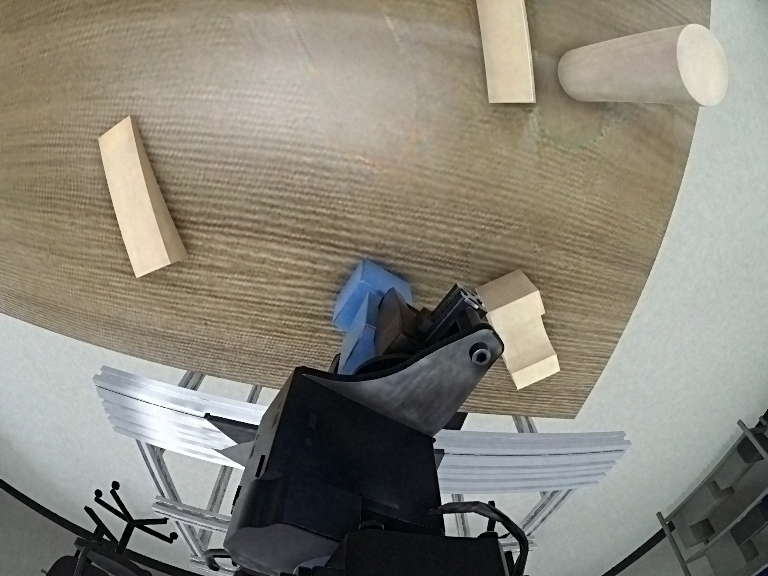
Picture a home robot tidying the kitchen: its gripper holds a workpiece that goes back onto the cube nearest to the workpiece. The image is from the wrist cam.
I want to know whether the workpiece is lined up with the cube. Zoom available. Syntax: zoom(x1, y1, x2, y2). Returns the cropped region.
zoom(290, 240, 490, 440)
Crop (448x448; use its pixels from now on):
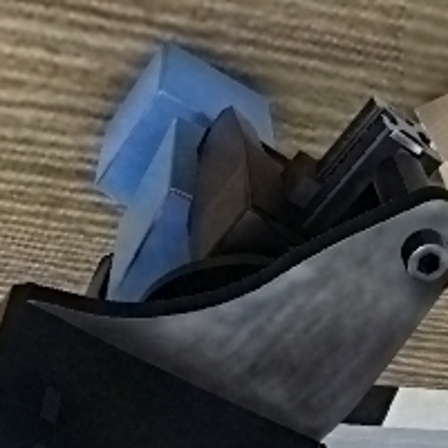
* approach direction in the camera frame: [-0.01, -0.44, 0.90]
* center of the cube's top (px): [183, 172]
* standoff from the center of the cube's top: 10.7 mm
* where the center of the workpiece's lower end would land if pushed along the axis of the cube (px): [207, 173]
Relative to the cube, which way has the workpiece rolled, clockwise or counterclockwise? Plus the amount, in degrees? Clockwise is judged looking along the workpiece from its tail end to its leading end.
counterclockwise, 5.8°
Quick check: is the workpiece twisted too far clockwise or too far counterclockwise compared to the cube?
counterclockwise
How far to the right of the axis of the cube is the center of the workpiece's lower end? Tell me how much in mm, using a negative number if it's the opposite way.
5.3
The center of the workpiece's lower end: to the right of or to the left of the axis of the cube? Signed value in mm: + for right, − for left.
5.3
